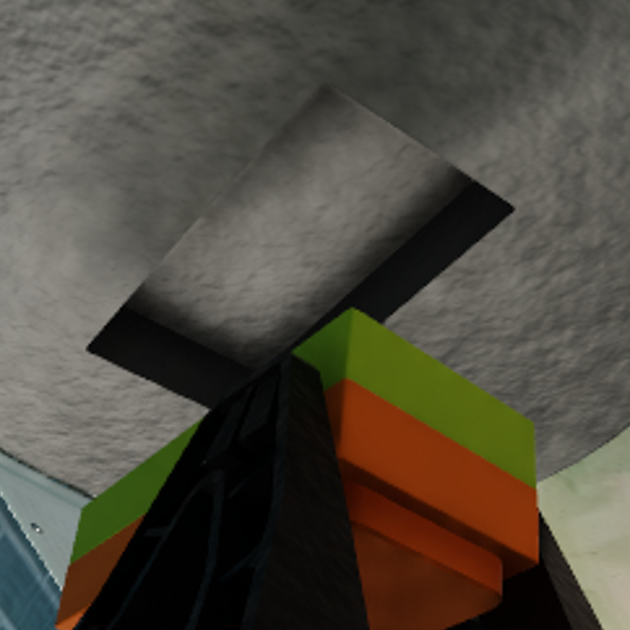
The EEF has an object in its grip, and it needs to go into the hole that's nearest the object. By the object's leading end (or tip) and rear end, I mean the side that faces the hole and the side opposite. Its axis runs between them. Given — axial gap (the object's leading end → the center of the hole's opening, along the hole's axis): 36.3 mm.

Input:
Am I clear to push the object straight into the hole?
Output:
Not yet. Swing the object's rear end 4 deg to the right, pivoting on its leading end. Turn it 2 deg anticlockwise, as seen from its rear end. Then push it straight in.
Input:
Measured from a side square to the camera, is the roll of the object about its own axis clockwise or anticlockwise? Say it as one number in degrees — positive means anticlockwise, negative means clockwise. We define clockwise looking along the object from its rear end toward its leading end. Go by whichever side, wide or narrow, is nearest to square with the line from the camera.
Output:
-34
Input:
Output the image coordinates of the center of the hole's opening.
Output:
[283, 283]
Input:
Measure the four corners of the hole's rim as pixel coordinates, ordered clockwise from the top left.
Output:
[324, 81], [517, 208], [255, 430], [83, 349]
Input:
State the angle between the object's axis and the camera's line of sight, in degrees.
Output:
57
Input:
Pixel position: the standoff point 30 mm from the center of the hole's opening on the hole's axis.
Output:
[275, 434]
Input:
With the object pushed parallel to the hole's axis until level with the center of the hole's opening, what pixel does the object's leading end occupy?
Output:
[295, 284]
